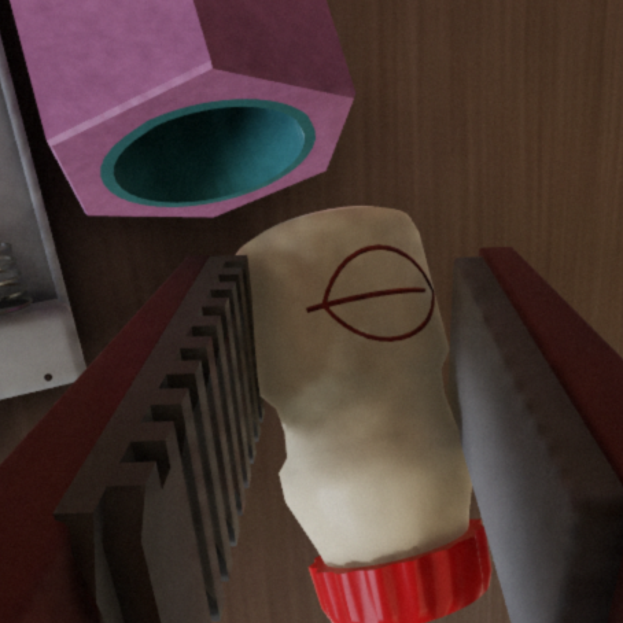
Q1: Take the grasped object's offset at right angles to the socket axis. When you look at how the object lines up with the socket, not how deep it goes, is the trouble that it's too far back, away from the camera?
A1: No
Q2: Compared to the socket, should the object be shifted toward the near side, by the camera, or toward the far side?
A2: Toward the far side, 2.4 mm.
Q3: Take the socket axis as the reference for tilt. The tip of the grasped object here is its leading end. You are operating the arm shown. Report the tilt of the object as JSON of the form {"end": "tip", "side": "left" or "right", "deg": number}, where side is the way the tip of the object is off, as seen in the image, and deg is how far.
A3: {"end": "tip", "side": "right", "deg": 3}
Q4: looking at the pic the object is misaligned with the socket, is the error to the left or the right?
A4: to the right
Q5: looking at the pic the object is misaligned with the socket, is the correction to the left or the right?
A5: to the left
